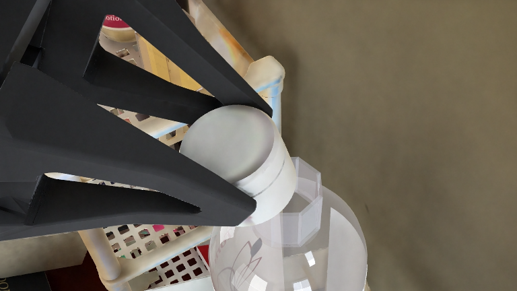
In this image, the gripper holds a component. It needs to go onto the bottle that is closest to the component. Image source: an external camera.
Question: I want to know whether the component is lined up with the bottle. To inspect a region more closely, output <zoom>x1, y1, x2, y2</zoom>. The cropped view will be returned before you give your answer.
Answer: <zoom>150, 61, 380, 291</zoom>
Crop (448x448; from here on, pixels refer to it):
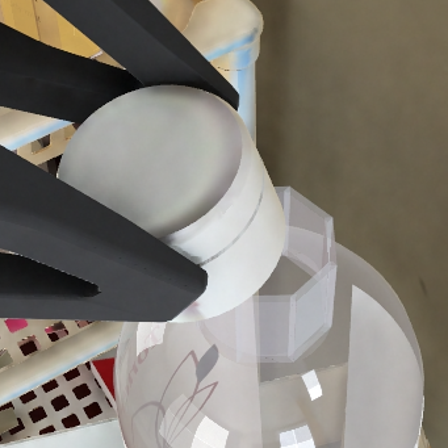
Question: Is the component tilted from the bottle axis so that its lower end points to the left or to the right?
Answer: right
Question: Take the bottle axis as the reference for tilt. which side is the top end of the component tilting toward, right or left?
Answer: left
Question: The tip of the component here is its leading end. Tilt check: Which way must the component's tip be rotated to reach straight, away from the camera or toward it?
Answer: The tip must be rotated 3° toward the camera.
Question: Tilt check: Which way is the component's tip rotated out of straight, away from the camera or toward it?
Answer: The tip is rotated 3° away from the camera.
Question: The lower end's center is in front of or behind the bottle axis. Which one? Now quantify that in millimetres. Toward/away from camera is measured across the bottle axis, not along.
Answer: 4 mm in front
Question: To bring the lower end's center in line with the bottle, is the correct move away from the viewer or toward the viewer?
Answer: away
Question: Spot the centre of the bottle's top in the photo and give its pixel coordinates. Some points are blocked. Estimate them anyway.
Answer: (263, 241)
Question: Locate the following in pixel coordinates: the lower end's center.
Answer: (193, 238)
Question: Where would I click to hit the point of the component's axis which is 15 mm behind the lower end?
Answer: (168, 188)
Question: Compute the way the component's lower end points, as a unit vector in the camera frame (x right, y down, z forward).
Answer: [0.25, 0.58, 0.78]
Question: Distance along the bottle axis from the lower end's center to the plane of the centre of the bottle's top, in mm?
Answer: 7 mm
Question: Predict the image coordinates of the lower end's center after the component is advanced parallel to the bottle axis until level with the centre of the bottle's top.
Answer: (194, 261)
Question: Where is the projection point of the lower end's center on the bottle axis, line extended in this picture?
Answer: (264, 219)
